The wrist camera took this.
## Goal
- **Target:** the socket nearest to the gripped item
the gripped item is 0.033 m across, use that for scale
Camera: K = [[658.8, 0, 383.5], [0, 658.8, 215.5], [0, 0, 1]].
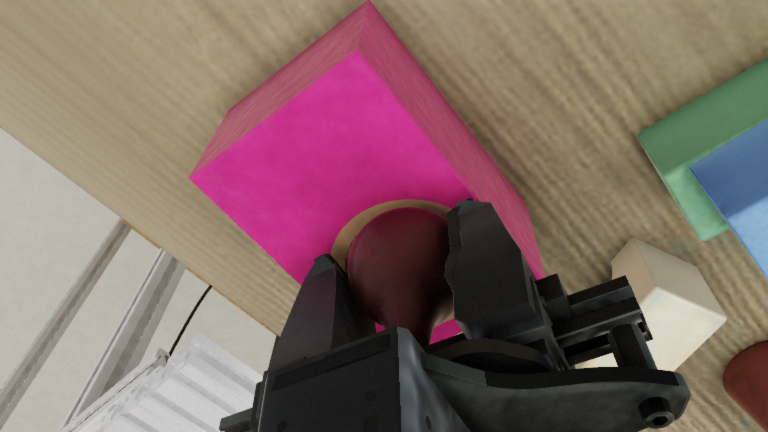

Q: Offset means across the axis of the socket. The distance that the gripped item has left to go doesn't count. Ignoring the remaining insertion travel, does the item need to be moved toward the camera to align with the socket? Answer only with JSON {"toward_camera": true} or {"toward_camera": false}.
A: {"toward_camera": false}
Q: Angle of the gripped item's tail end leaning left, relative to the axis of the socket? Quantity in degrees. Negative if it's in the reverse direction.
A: -1
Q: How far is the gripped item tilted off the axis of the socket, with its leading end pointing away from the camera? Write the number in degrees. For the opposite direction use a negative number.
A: +1
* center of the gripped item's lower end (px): [409, 249]
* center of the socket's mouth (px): [409, 268]
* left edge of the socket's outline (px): [344, 266]
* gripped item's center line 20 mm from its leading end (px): [409, 294]
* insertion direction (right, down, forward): [0.04, -0.54, 0.84]
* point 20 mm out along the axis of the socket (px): [409, 313]
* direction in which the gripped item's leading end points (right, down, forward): [0.03, -0.53, 0.85]
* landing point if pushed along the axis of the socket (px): [409, 243]
